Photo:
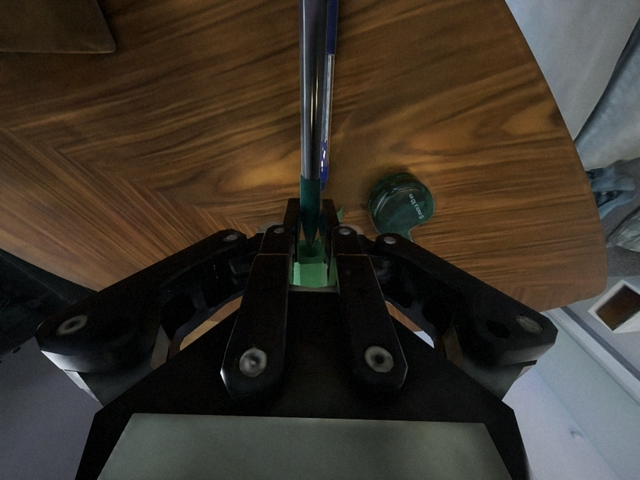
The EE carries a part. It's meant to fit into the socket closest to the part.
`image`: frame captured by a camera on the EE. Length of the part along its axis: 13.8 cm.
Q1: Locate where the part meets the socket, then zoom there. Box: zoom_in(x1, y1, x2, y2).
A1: zoom_in(260, 190, 360, 290)
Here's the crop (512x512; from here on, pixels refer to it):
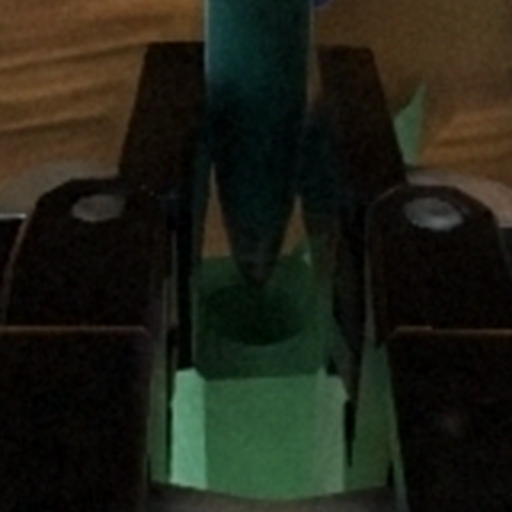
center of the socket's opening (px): (253, 312)
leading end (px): (254, 281)
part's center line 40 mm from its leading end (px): (261, 25)
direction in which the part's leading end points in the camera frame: [-0.05, 0.69, 0.72]
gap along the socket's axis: 1.4 mm
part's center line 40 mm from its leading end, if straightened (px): (256, 2)
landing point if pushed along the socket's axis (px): (254, 289)
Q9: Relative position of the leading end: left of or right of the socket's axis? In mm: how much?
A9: right, 0.1 mm
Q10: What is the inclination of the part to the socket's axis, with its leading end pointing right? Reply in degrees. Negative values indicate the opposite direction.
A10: -1
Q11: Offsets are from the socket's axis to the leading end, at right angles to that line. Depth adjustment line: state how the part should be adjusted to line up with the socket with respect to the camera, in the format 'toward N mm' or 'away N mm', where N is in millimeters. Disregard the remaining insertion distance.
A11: toward 4.6 mm
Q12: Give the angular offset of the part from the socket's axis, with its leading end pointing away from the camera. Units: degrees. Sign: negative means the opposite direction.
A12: 7
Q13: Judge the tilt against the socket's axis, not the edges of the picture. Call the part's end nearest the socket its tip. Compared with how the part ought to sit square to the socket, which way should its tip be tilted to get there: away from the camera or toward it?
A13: Toward it
